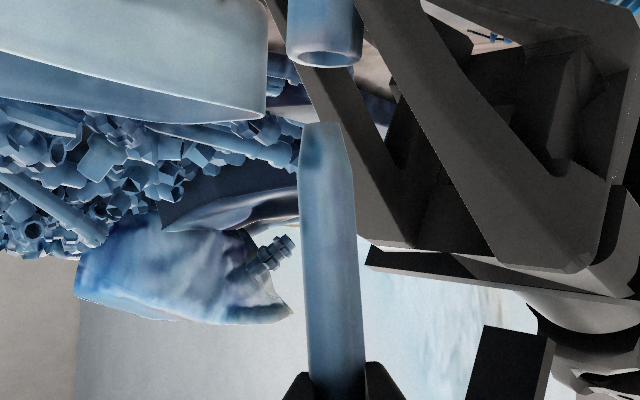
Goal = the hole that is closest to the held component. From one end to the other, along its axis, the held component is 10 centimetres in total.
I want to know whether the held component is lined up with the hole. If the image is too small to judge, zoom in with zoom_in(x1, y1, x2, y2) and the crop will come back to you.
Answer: zoom_in(140, 10, 500, 370)
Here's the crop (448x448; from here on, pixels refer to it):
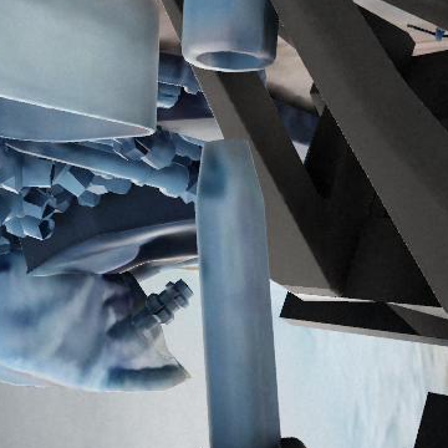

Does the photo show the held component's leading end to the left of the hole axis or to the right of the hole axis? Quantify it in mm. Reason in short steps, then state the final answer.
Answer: Leading end at (225, 142), hole at (228, 60)
Gap along the axis ≈ 14.5 mm
Pushed straight in, it lands at (229, 46)
Its miss has a component of 0.4 px to the right
Scale that way ≈ 6.44 px/mm
Offset = 0.4 / 6.44 = 0.1 mm
=> right, 0.1 mm

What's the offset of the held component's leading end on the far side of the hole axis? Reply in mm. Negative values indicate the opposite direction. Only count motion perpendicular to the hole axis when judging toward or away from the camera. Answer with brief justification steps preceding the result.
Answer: Leading end at (225, 142), hole at (228, 60)
Gap along the axis ≈ 14.5 mm
Pushed straight in, it lands at (229, 46)
Its miss has a component of 13.9 px nearer to the camera
Scale that way ≈ 1.78 px/mm
Offset = 13.9 / 1.78 = 7.8 mm
=> -7.8

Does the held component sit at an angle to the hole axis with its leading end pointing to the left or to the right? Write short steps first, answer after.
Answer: Leading end at (225, 142)
30 mm back along its center line: (238, 343)
If it were straight, that would be at (215, 343)
The difference has a component of 23.5 px to the right
At about 6.73 px/mm, that's 23.5 / 6.73 = 3.5 mm
Its rear end leans asin(3.5 / 30) = 7° that way, so its leading end points to the left
=> left

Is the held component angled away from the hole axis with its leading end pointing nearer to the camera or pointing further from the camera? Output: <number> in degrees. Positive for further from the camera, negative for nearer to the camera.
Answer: 0
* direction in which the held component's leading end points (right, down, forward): [-0.07, -1.00, 0.02]
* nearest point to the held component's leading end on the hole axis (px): (224, 150)
